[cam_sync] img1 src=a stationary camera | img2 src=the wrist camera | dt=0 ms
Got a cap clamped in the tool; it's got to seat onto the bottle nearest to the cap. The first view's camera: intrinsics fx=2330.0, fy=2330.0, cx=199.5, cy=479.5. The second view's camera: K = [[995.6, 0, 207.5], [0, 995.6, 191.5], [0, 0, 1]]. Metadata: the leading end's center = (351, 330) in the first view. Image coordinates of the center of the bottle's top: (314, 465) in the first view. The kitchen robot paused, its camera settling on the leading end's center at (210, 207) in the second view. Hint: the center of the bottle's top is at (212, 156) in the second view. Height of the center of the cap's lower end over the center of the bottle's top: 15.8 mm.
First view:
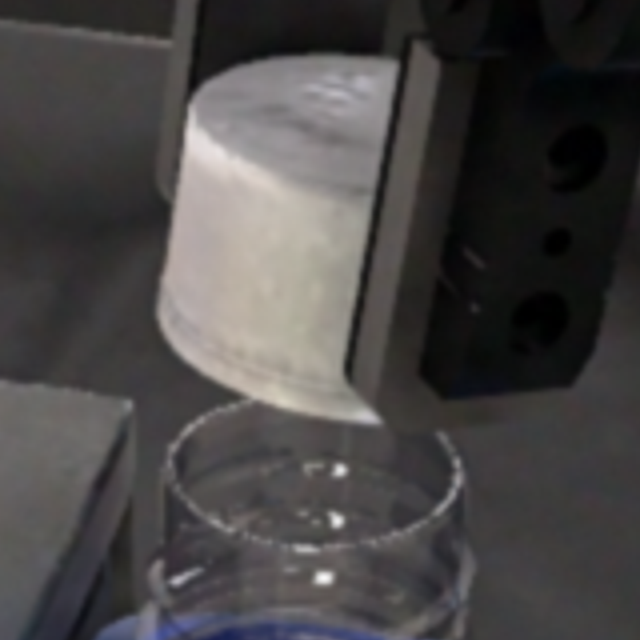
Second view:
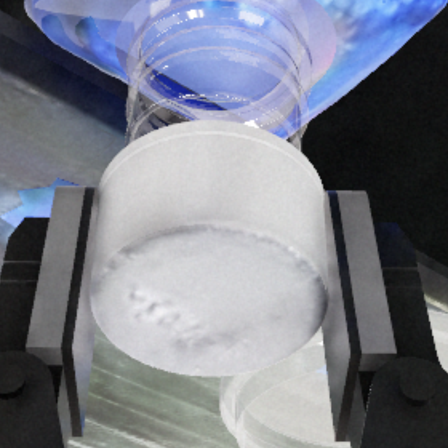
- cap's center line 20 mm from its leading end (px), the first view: (376, 152)
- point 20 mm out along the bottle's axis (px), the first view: (318, 300)
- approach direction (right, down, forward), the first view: [0.01, 0.85, 0.52]
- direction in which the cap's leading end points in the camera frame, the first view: [-0.10, 0.86, 0.50]
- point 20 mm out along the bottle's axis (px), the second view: (207, 238)
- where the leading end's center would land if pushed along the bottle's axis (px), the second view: (214, 142)
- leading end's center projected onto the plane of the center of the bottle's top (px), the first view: (346, 459)
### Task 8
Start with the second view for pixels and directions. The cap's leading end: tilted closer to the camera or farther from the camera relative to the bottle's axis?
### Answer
farther
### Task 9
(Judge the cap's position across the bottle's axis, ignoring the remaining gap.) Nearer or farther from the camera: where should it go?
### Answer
farther
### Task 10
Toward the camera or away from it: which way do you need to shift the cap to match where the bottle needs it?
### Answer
Away
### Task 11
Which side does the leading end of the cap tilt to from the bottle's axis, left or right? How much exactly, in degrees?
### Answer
left, 1°
